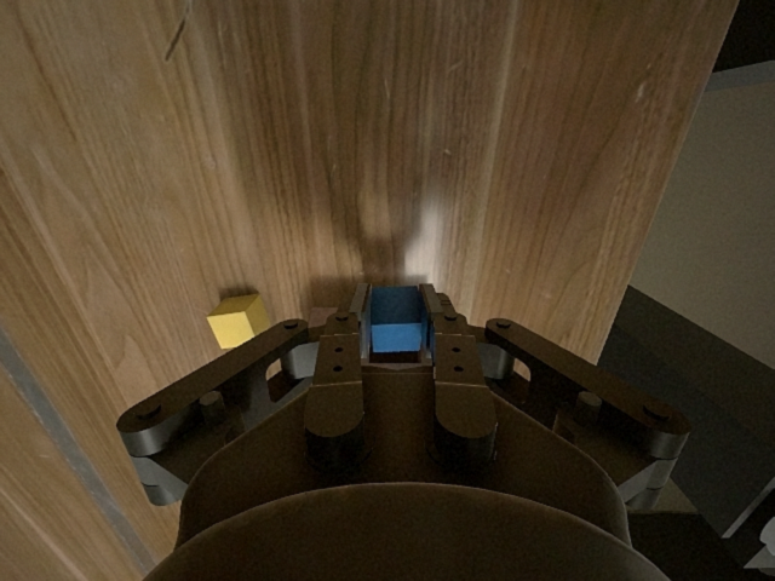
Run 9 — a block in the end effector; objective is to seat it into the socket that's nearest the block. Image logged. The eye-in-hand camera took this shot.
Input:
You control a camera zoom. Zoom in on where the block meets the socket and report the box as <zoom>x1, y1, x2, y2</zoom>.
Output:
<zoom>330, 260, 460, 390</zoom>
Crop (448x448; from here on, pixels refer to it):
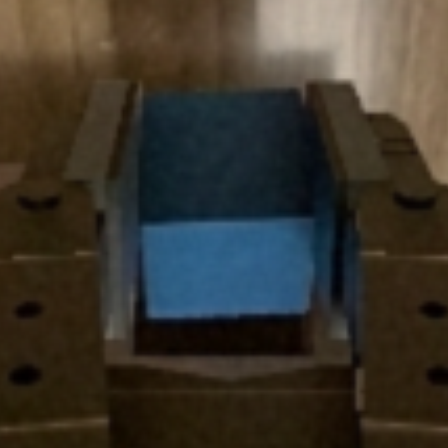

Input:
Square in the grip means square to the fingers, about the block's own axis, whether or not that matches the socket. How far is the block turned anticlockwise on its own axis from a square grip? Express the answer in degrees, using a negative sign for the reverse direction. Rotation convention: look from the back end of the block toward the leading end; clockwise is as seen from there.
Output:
3

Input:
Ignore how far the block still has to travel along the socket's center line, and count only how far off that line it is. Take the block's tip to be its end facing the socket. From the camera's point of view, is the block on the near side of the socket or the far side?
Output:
The far side.

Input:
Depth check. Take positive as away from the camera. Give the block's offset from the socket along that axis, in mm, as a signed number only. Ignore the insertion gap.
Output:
+3

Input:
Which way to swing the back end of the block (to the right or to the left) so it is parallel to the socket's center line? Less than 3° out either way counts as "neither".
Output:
neither

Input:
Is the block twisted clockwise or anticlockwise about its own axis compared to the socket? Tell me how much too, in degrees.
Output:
2° anticlockwise

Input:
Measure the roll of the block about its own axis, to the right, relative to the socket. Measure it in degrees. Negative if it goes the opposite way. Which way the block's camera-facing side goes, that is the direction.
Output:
2
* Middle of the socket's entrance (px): (218, 275)
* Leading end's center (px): (223, 249)
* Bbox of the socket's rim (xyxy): [125, 202, 314, 356]
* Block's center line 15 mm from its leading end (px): (224, 193)
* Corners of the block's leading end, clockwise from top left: (146, 191), (292, 185), (308, 313), (147, 319)
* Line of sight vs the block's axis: 34°
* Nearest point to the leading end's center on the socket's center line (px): (219, 265)
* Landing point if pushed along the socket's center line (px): (223, 259)
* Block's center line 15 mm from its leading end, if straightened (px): (225, 195)
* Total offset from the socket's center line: 3 mm
